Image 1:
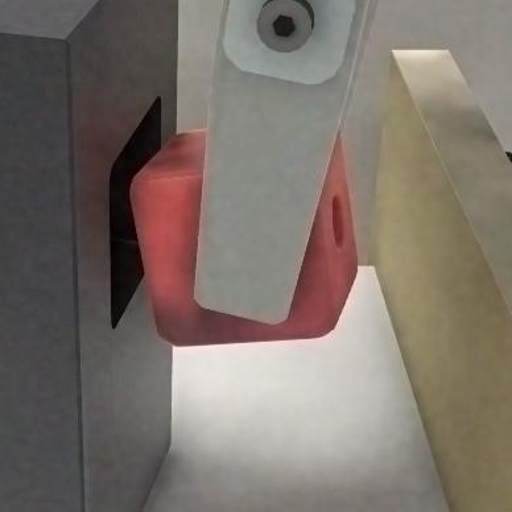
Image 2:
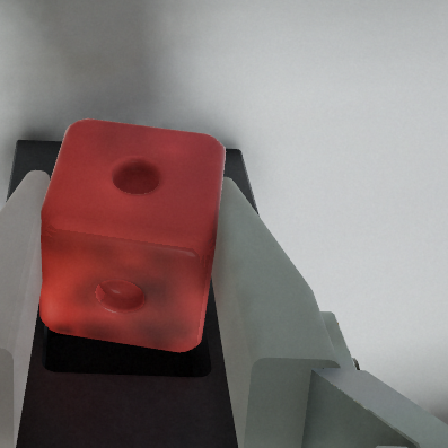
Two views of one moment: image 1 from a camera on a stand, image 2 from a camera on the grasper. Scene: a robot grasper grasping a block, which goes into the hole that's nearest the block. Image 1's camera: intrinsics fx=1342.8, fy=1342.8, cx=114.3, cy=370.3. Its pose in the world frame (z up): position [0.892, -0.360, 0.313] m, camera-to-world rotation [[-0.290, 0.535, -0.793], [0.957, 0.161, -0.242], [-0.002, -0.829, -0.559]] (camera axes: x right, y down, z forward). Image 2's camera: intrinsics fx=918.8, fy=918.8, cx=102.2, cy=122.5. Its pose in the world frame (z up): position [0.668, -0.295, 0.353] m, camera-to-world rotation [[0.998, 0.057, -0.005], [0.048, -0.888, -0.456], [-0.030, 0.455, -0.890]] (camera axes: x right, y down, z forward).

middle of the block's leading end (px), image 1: (163, 238)
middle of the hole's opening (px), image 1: (136, 211)
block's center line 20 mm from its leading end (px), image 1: (267, 228)
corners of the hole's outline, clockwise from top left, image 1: (161, 90), (159, 245), (111, 335), (108, 170)
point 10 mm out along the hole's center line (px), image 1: (188, 218)
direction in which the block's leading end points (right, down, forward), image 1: [-0.93, 0.05, 0.35]
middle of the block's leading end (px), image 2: (129, 285)
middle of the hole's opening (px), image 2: (125, 318)
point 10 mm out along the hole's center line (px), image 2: (127, 281)
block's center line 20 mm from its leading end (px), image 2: (133, 222)
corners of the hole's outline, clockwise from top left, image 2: (49, 268), (197, 273), (213, 378), (40, 371)
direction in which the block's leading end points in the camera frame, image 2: [-0.02, 0.75, 0.66]
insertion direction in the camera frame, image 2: [-0.05, 0.89, 0.46]
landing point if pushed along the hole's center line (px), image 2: (128, 305)
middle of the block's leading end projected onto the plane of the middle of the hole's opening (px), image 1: (135, 234)
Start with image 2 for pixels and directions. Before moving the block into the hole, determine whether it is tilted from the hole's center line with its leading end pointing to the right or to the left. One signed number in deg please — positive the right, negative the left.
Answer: 1
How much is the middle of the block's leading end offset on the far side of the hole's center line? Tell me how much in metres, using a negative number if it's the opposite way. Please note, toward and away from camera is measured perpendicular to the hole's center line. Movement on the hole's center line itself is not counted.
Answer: 0.0045
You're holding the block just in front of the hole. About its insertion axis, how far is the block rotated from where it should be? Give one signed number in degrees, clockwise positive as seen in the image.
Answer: +10°
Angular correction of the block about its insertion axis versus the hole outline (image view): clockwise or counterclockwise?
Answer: counterclockwise
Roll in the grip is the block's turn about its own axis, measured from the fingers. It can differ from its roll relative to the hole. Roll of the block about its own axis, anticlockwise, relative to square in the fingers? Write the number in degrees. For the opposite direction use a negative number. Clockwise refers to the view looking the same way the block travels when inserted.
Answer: -8
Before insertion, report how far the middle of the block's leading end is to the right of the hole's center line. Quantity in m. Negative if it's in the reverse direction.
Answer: 0.0004
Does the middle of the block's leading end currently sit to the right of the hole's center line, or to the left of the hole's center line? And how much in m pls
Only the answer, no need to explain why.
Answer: 0.0004 m right
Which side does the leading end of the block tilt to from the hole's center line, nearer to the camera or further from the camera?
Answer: further
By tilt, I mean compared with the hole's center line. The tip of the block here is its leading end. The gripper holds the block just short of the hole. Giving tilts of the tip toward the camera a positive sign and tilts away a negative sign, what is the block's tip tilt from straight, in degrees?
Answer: -14°
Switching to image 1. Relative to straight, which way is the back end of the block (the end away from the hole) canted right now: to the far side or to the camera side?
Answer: Camera side
